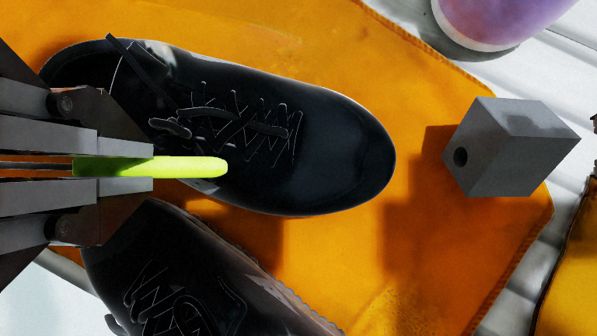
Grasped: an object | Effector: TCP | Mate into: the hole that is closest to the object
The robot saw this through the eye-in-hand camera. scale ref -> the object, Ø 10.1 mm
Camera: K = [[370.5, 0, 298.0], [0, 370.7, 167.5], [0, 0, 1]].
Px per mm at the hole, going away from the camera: 1.1
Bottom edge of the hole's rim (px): (459, 167)
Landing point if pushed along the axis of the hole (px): (463, 170)
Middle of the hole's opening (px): (460, 157)
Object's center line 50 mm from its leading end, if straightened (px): (114, 165)
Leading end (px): (225, 167)
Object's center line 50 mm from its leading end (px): (112, 166)
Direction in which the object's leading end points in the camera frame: [0.85, 0.01, 0.53]
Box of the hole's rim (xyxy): [453, 146, 467, 167]
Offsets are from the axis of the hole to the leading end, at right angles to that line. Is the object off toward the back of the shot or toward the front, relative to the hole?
Toward the front
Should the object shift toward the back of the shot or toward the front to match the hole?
Toward the back
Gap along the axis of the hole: 136 mm
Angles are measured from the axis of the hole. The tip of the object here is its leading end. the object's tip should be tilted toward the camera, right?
yes
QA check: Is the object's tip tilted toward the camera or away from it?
The tip is tilted 17° away from the camera.
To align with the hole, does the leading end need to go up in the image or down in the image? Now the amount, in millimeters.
Up, 8 mm
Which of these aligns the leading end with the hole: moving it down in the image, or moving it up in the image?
Up
